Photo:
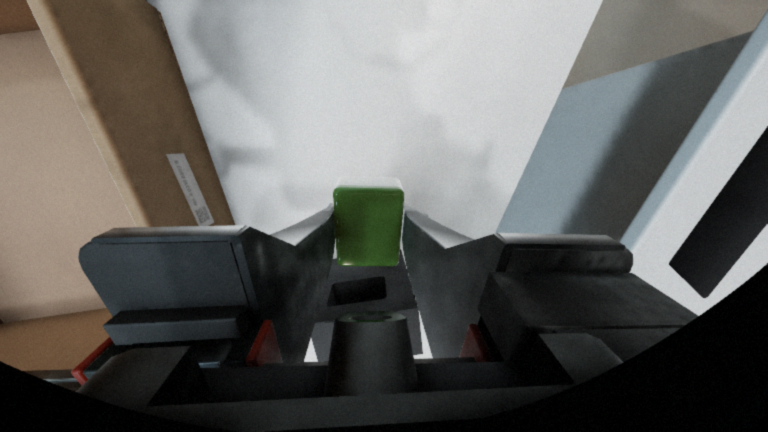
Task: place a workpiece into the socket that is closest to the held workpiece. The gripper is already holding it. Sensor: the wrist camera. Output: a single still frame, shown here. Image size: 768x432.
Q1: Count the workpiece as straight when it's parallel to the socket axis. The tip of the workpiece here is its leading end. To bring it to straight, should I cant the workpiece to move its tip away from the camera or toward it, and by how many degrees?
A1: Tip toward the camera, 10°

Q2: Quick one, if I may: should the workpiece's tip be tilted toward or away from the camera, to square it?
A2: Toward

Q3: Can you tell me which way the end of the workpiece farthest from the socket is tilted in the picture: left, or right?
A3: Right

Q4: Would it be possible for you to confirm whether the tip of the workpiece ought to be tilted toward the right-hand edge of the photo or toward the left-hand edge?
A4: It ought to be tilted toward the right-hand edge.

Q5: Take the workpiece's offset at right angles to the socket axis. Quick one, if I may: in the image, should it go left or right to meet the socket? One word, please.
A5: left
